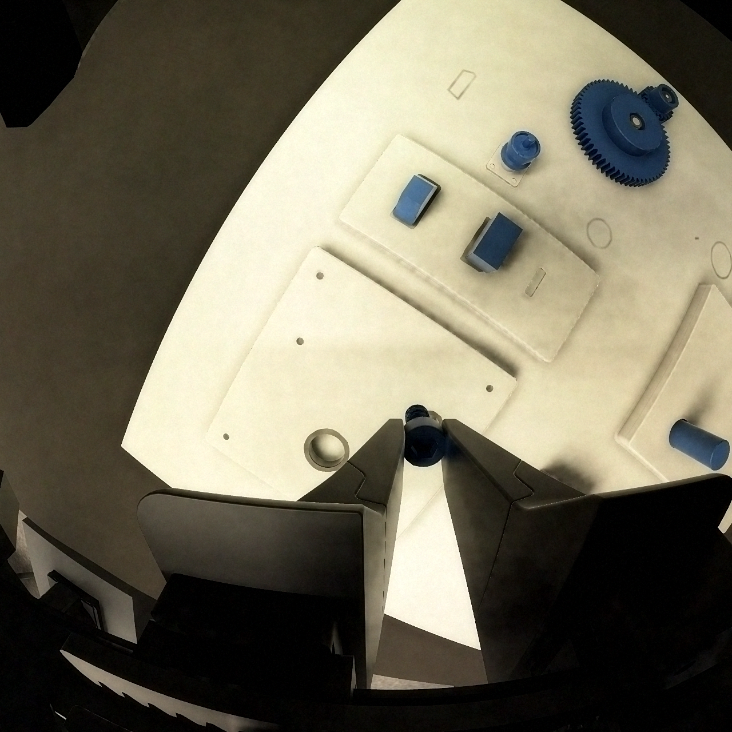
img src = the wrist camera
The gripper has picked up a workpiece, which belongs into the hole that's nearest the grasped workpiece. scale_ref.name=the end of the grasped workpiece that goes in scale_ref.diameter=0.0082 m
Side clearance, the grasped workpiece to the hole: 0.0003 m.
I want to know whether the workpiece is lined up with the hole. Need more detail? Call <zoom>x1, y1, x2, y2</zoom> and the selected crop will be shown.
<zoom>360, 340, 520, 500</zoom>
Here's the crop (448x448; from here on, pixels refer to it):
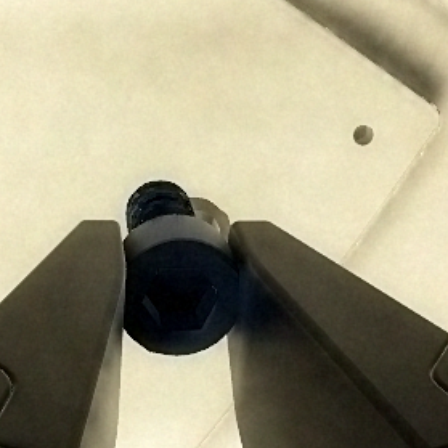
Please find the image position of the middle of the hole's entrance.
(193,236)
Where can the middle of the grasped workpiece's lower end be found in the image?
(158,210)
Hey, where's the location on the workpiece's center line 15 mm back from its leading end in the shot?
(168,252)
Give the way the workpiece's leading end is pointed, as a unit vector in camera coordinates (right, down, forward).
[0.05, -0.19, 0.98]
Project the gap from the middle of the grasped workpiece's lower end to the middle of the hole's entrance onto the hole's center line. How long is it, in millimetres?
37 mm
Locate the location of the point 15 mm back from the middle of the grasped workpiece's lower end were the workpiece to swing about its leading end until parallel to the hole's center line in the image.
(167,249)
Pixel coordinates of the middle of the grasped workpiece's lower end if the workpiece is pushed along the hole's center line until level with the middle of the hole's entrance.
(142,143)
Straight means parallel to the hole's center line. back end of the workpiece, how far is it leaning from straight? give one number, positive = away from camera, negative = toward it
+1.8°
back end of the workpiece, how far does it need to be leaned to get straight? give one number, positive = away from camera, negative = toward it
-1.8°
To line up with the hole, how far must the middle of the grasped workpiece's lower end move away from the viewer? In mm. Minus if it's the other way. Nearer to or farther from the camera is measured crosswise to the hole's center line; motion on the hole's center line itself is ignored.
17
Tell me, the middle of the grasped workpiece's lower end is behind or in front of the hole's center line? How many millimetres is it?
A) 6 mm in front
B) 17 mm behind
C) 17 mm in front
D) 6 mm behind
C
